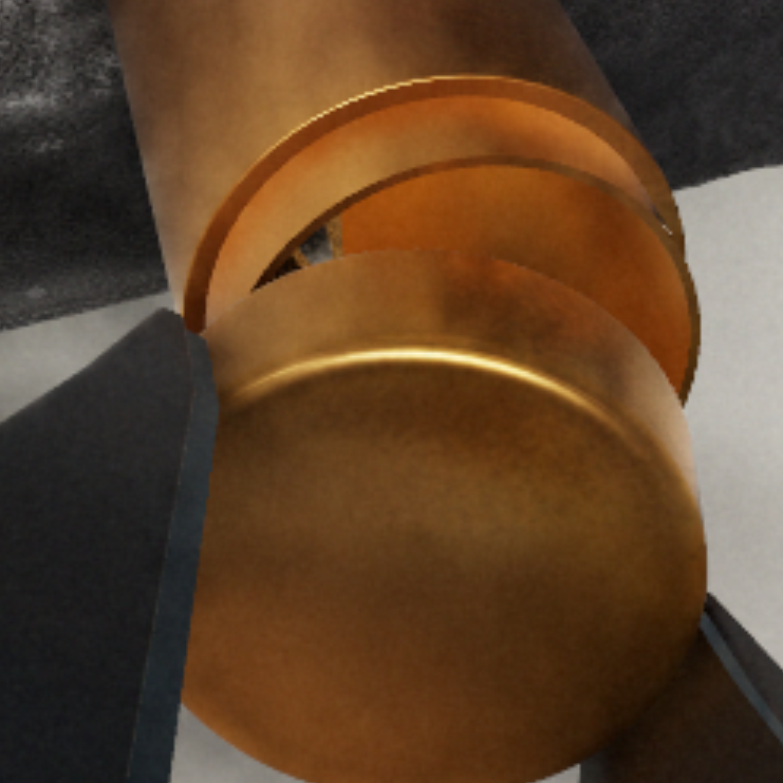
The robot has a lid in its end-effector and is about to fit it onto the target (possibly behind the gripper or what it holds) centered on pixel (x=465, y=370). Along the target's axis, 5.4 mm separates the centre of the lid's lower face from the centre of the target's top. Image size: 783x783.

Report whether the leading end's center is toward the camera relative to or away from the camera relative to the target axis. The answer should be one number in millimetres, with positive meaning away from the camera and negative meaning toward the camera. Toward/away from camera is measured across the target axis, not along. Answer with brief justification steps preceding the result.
Leading end at (418, 483), target at (465, 370)
Gap along the axis ≈ 5.4 mm
Pushed straight on, it lands at (400, 431)
Its miss has a component of 34.1 px away from the camera
Scale that way ≈ 12.83 px/mm
Offset = 34.1 / 12.83 = 2.7 mm
=> 2.7

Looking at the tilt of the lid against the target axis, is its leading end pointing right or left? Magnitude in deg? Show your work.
Leading end at (418, 483)
10 mm back along its center line: (414, 588)
If it were straight, that would be at (454, 589)
The difference has a component of 37.6 px left
At about 17.59 px/mm, that's 37.6 / 17.59 = 2.1 mm
Its back end leans asin(2.1 / 10) = 12° that way, so its leading end points right
=> 12° right

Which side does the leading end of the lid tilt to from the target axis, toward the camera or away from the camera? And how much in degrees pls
5° away
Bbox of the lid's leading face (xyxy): [143, 247, 693, 693]
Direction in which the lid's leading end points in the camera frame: [0.03, -0.49, 0.87]
